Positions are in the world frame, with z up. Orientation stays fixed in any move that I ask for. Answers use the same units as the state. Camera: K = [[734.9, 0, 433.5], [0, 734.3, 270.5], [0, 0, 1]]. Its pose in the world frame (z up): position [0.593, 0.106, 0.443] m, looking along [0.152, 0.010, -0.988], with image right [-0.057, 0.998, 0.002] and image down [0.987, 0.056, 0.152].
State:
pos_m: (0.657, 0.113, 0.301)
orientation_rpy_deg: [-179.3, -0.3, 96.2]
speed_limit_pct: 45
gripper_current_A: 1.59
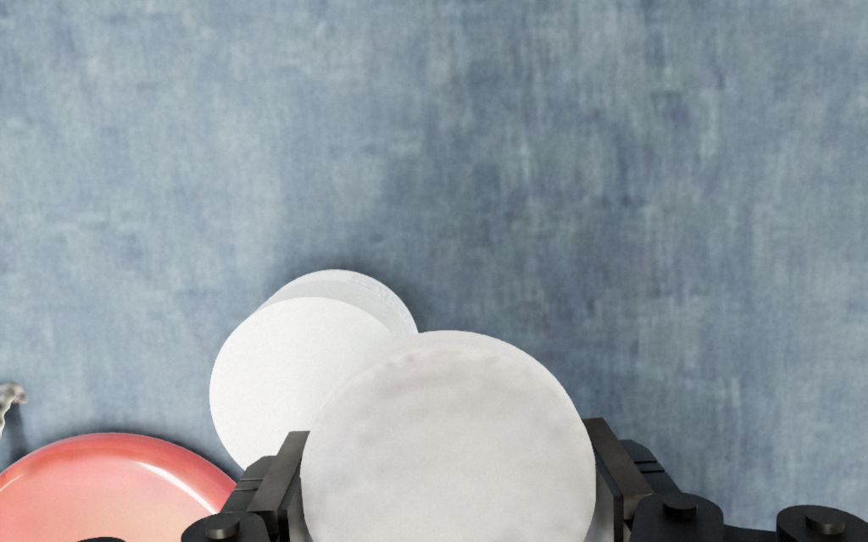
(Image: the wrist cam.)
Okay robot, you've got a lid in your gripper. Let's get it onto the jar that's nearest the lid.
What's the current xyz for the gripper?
(0.657, 0.113, 0.301)
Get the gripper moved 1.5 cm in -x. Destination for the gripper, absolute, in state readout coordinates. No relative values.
(0.642, 0.113, 0.301)
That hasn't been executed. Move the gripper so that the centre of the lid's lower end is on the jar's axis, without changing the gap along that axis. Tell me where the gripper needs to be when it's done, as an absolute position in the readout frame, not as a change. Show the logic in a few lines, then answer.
Now at (0.657, 0.113, 0.301)
Move by (0.000, -0.030, 0.000)
x: 0.657 + 0.000 = 0.657
y: 0.113 - 0.030 = 0.083
z: 0.301 + 0.000 = 0.301
=> (0.657, 0.083, 0.301)
